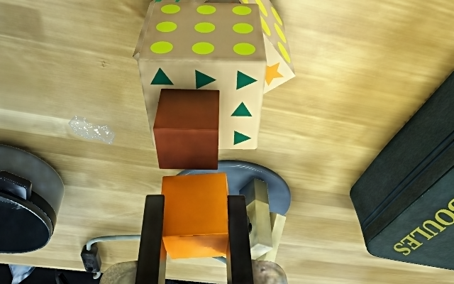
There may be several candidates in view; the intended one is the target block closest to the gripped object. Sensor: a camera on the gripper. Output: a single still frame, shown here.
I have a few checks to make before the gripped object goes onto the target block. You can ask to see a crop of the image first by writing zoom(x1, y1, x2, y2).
zoom(120, 90, 290, 260)
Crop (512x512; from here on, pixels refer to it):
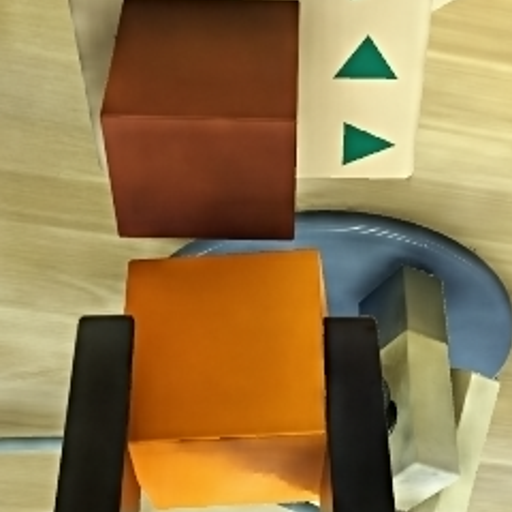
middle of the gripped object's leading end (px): (235, 297)
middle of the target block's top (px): (202, 183)
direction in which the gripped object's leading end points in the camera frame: [-0.03, -0.82, 0.58]
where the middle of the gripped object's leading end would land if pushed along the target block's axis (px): (238, 251)
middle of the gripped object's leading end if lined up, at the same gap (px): (197, 230)
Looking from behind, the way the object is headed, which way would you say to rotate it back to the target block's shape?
Clockwise.
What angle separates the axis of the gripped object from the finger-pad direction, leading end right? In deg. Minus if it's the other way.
0
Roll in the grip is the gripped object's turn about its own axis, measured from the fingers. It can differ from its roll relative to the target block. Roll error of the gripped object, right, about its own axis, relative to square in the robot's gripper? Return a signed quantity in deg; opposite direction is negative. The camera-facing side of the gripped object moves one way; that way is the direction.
-7
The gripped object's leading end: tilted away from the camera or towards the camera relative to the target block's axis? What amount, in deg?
towards, 8 deg
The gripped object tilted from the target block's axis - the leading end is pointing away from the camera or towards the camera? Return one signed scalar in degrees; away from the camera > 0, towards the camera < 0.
-8
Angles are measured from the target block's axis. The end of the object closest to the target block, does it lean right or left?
It leans left.
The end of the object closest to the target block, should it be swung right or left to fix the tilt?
It should be swung right.
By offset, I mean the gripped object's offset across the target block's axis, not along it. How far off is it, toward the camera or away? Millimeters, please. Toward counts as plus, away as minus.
-14.1 mm
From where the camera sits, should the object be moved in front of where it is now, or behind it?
in front
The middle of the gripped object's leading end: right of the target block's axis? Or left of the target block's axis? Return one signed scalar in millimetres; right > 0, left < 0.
5.9
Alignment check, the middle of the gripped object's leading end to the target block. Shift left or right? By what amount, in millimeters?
left, 5.9 mm
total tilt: 9 deg
